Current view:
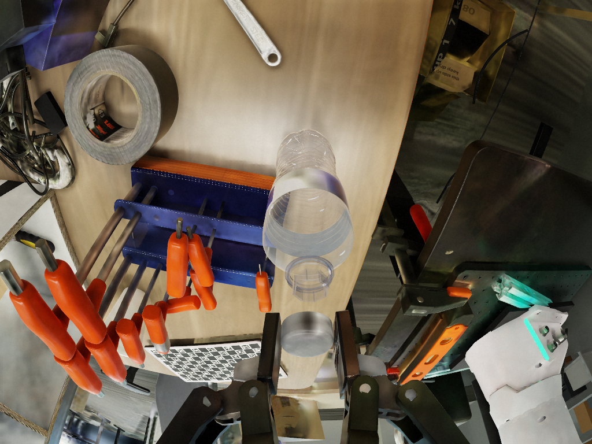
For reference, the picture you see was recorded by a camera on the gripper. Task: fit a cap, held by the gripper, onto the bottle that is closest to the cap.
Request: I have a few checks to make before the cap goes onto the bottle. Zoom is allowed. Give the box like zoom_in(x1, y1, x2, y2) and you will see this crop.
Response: zoom_in(250, 240, 370, 360)
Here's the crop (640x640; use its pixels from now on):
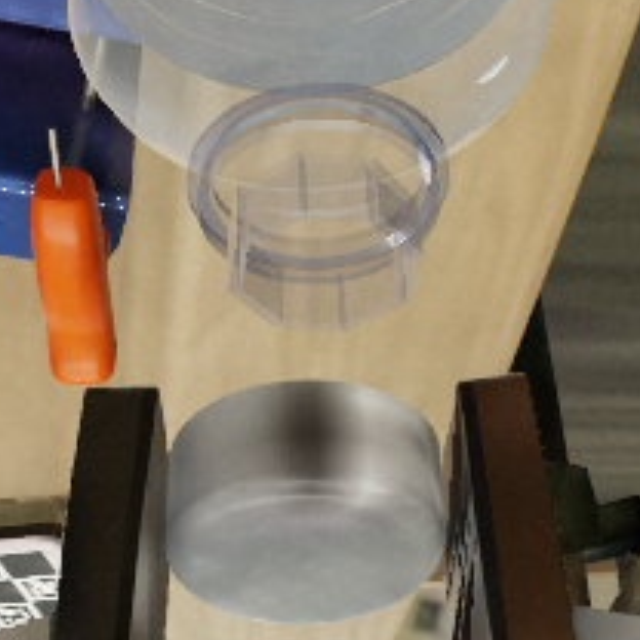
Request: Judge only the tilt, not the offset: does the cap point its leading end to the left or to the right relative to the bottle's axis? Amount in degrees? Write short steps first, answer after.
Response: Leading end at (304, 462)
10 mm back along its center line: (306, 549)
If it were straight, that would be at (308, 550)
The difference has a component of 1.3 px to the left
At about 10.82 px/mm, that's 1.3 / 10.82 = 0.1 mm
Its tail end leans asin(0.1 / 10) = 1° that way, so its leading end points to the right
Answer: 1° right
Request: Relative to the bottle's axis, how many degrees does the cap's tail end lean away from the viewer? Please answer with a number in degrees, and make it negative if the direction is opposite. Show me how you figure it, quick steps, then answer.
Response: If it were straight, the cap would be seen about 57° from end-on
It's seen about 56° from end-on
Its tail end leans 57 - 56 = 1° toward the viewer, so its leading end points away from the viewer
Answer: -1
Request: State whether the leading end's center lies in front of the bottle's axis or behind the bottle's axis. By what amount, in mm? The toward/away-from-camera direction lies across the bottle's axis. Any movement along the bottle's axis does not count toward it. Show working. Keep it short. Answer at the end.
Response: Leading end at (304, 462), bottle at (325, 272)
Gap along the axis ≈ 25.9 mm
Pushed straight on, it lands at (297, 261)
Its miss has a component of 12.7 px toward the viewer
Scale that way ≈ 5.89 px/mm
Offset = 12.7 / 5.89 = 2.2 mm
Answer: 2.2 mm in front
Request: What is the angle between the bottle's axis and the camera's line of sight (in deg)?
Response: 50
